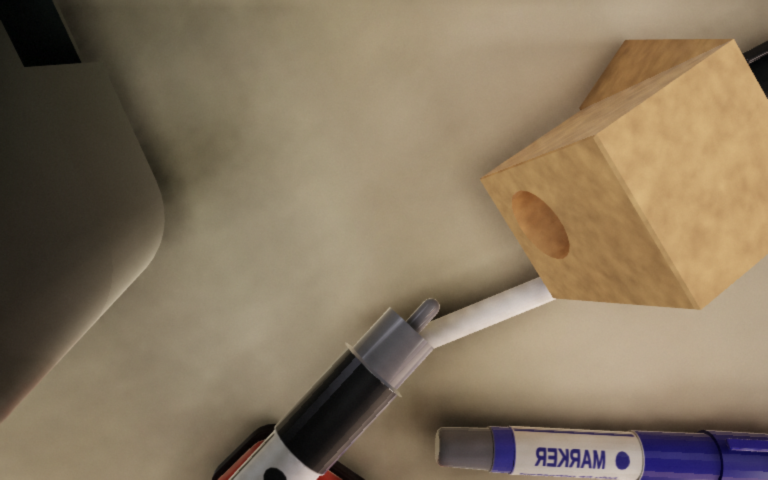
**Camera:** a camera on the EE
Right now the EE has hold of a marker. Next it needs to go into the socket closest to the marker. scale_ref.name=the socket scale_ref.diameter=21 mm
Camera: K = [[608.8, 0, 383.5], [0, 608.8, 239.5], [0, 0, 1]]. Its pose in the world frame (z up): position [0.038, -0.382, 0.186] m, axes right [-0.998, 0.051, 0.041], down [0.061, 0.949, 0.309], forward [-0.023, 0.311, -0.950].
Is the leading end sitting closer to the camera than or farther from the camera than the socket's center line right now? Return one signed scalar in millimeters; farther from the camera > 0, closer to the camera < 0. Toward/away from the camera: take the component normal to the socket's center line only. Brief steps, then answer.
Leading end at (437, 300), socket at (539, 225)
Gap along the axis ≈ 32.3 mm
Pushed straight in, it lands at (531, 232)
Its miss has a component of 11.1 px farther from the camera
Scale that way ≈ 1.67 px/mm
Offset = 11.1 / 1.67 = 6.6 mm
Final answer: +6.6
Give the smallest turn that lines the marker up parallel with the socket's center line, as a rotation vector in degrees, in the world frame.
[7, -2, -14]
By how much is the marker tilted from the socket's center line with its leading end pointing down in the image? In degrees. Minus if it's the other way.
-11
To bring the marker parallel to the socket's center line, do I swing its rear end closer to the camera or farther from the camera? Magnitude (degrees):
closer, 10°
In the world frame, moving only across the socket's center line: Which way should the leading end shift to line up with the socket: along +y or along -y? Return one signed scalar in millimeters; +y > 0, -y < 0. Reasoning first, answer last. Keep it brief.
Move down in the image ≈ -0.3 mm, along [-0.53, 0.75, 0.40]
Move farther from the camera ≈ -6.7 mm, along [0.11, 0.52, -0.85]
y: -0.3 × 0.75 + -6.7 × 0.52 = -3.7 mm
Final answer: -3.7
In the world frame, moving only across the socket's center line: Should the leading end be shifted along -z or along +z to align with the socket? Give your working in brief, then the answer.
Move down in the image ≈ -0.3 mm, along [-0.53, 0.75, 0.40]
Move farther from the camera ≈ -6.7 mm, along [0.11, 0.52, -0.85]
z: -0.3 × 0.4 + -6.7 × -0.85 = 5.6 mm
Final answer: +z
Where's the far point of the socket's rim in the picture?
(525, 235)
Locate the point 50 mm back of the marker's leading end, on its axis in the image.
(302, 446)
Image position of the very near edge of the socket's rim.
(555, 213)
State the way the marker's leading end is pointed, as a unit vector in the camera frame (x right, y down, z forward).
[0.68, -0.73, 0.08]
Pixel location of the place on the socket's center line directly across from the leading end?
(441, 295)
